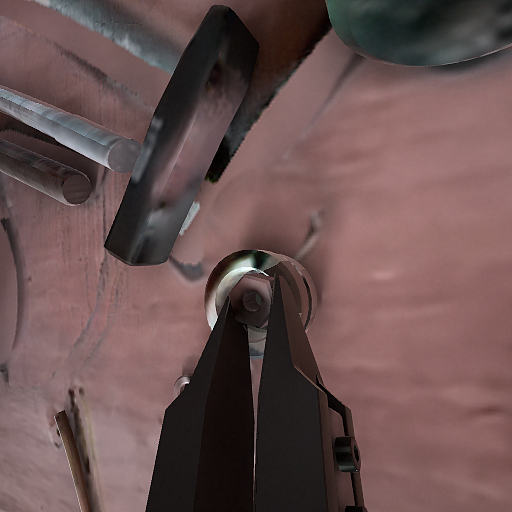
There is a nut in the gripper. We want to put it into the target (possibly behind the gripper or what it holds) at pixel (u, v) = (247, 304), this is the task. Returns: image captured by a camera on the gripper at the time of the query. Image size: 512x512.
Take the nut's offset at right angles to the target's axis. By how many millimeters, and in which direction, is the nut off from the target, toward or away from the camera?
10 mm toward the camera
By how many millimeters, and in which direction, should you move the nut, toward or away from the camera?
10 mm away from the camera
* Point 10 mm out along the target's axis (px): x=232, y=309
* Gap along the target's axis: 5 mm
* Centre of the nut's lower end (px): x=265, y=297
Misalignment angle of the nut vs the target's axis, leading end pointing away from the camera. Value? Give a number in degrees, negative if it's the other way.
0
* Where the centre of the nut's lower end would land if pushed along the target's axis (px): x=272, y=295
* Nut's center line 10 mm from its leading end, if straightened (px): x=250, y=301
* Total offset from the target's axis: 10 mm
